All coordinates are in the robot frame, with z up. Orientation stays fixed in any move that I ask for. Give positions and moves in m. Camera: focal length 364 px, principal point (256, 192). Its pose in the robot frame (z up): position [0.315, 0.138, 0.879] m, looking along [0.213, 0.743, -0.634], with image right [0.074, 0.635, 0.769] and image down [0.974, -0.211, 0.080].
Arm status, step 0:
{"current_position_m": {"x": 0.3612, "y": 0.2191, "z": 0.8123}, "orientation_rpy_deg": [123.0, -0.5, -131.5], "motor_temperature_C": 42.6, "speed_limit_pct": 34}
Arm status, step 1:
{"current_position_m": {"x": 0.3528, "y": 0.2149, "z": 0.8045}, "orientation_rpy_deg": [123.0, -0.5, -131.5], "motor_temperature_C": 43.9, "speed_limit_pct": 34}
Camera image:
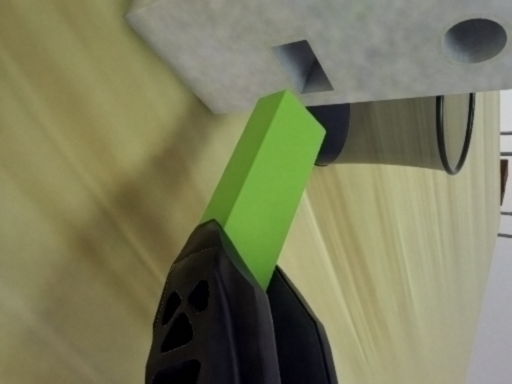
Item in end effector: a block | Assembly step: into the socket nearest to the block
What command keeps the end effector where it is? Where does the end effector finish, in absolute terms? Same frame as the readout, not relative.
{"x": 0.3528, "y": 0.2149, "z": 0.8045}
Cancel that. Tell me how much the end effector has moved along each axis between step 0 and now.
{"x": -0.0084, "y": -0.0042, "z": -0.0078}
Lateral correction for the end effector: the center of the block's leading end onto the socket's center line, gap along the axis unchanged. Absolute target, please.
{"x": 0.3498, "y": 0.2115, "z": 0.8046}
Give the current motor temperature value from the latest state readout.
43.9 C
